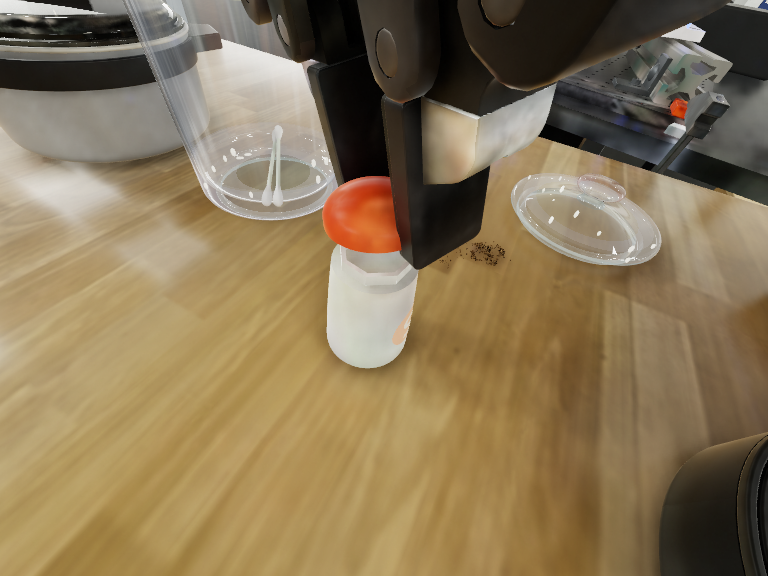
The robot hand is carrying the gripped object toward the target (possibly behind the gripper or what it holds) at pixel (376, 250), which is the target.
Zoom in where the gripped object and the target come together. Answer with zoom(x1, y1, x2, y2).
zoom(310, 150, 460, 300)
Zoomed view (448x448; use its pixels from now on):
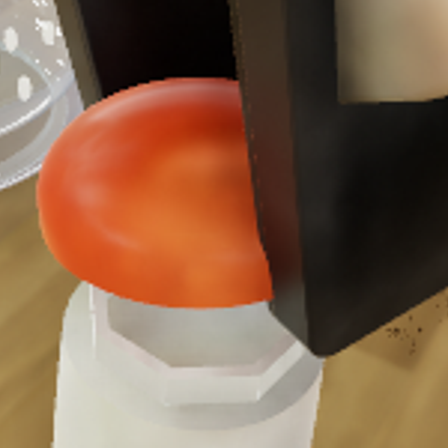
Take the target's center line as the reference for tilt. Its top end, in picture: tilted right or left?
left
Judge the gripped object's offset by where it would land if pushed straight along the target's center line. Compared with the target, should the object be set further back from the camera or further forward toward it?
Further back
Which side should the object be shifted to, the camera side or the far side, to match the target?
The far side, 2 mm.
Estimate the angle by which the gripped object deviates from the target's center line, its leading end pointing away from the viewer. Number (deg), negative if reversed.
-4
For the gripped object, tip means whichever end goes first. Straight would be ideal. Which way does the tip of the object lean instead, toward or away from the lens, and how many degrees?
Toward the lens, 4°
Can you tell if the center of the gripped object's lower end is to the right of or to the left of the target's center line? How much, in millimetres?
Left, 1 mm
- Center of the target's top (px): (199, 298)
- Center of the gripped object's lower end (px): (199, 214)
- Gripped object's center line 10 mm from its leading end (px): (199, 113)
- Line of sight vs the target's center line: 48°
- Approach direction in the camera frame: [-0.11, 0.64, 0.76]
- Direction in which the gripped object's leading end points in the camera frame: [-0.01, 0.71, 0.71]
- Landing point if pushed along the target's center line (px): (189, 307)
